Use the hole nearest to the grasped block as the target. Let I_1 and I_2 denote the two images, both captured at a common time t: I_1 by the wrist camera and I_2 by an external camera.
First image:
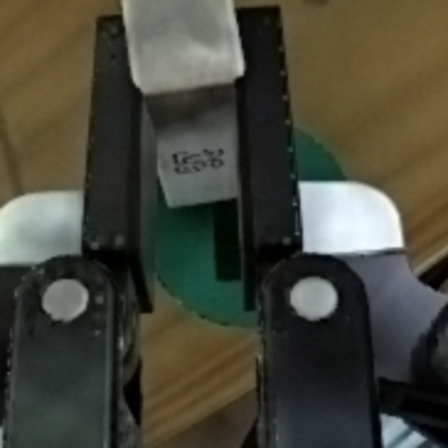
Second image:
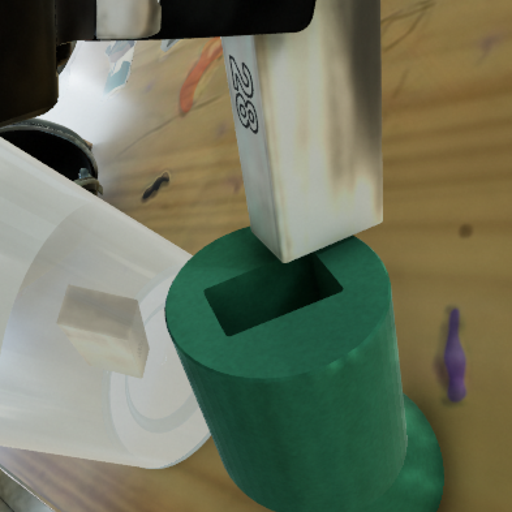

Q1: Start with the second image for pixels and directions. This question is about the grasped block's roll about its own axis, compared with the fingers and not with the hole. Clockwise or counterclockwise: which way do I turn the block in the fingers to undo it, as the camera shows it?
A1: clockwise
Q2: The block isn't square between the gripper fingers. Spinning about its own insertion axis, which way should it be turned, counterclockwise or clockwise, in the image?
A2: clockwise
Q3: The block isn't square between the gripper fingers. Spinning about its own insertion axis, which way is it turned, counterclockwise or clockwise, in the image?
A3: counterclockwise
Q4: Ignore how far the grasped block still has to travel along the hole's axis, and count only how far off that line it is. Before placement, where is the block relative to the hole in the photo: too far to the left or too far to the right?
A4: It's too far to the right.
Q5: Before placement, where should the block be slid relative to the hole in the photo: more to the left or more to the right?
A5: It should be slid more to the left.
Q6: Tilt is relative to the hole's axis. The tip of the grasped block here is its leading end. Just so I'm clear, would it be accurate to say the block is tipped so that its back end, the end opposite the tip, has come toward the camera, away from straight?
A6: No
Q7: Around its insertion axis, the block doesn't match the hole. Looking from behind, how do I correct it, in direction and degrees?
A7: Clockwise by 6.5°
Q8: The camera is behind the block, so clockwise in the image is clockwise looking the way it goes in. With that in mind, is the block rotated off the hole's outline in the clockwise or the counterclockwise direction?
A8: It's rotated off in the counterclockwise direction.
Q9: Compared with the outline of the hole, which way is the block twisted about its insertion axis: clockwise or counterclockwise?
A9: It's twisted counterclockwise.
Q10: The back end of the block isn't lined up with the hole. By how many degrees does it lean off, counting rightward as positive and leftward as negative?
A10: +4.5°
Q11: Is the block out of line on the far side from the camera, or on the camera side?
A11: On the far side from the camera, 15.6 mm.
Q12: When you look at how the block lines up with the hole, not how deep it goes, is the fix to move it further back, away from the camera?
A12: No
